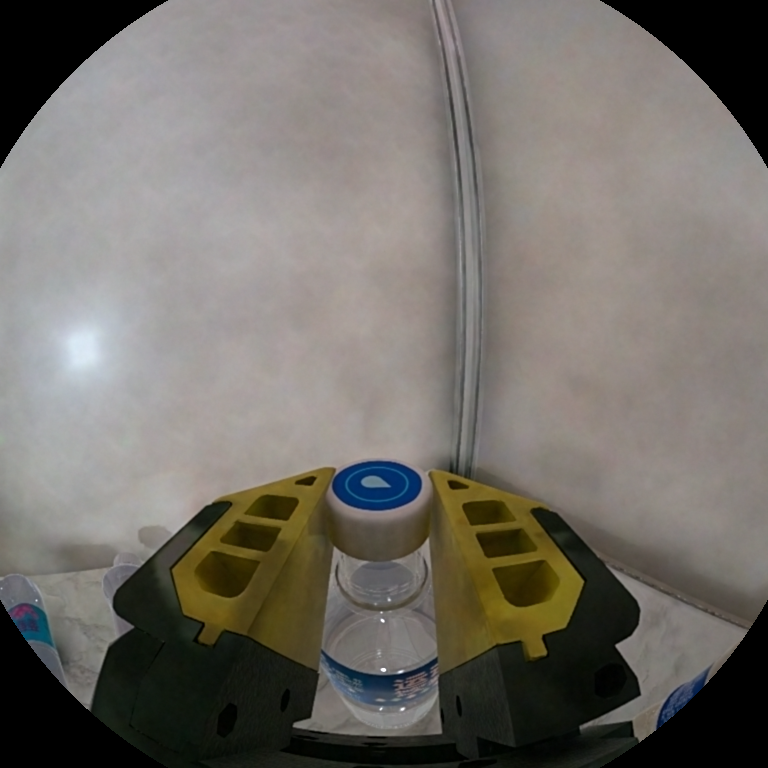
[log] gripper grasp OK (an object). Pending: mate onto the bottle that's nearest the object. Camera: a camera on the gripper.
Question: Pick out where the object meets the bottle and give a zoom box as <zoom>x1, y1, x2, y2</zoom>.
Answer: <zoom>290, 440, 470, 620</zoom>
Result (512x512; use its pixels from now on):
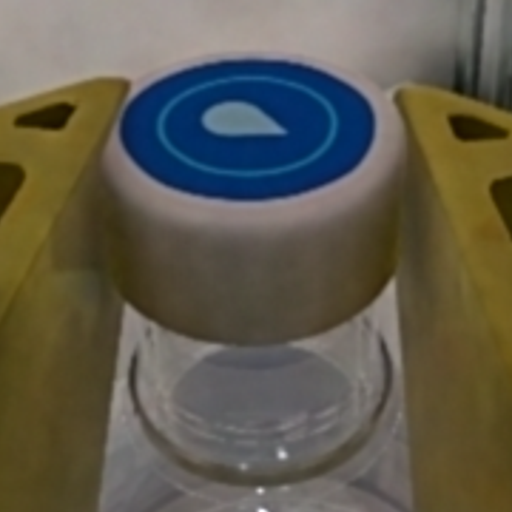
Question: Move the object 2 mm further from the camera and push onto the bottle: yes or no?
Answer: No. That move goes the wrong way. Move the object 2 mm nearer to the camera. Then guide it straight on.
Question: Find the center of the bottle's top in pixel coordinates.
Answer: (255, 289)
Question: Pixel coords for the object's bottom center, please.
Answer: (251, 239)
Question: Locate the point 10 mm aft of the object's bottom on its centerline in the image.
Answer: (248, 165)
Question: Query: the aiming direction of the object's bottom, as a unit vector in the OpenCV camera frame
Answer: [0.02, 0.96, 0.27]
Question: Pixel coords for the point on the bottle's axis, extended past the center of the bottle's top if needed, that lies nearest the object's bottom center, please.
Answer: (253, 251)
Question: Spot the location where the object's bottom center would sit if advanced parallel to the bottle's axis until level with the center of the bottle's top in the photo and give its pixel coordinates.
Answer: (253, 277)
